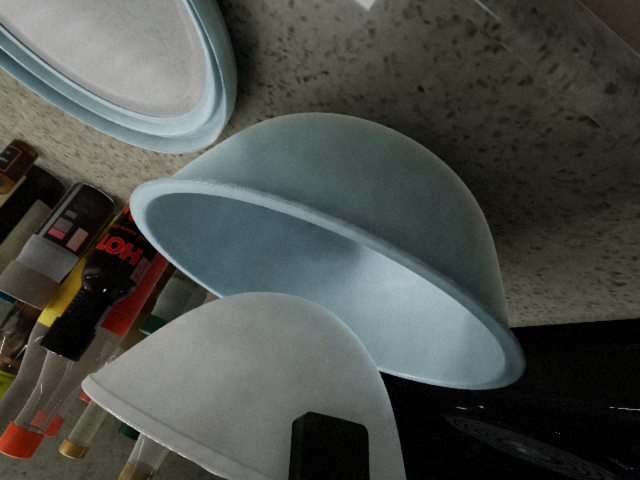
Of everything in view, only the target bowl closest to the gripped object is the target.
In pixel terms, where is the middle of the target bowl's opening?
[311, 305]
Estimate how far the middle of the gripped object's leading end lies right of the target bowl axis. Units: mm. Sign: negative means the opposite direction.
0
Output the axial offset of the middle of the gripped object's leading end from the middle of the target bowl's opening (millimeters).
6 mm
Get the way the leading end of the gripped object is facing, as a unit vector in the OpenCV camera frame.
[0.39, -0.83, 0.40]
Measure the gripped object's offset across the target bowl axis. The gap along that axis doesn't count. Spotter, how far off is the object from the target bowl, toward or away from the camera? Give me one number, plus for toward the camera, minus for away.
+15 mm
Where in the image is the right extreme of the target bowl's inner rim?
[477, 380]
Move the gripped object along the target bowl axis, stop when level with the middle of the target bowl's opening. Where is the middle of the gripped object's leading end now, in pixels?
[315, 297]
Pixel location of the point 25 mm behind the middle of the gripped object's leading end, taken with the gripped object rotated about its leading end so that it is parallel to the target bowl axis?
[286, 363]
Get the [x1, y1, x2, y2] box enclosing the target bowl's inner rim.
[145, 193, 503, 380]
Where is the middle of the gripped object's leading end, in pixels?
[310, 309]
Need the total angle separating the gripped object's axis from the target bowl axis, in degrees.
0 degrees
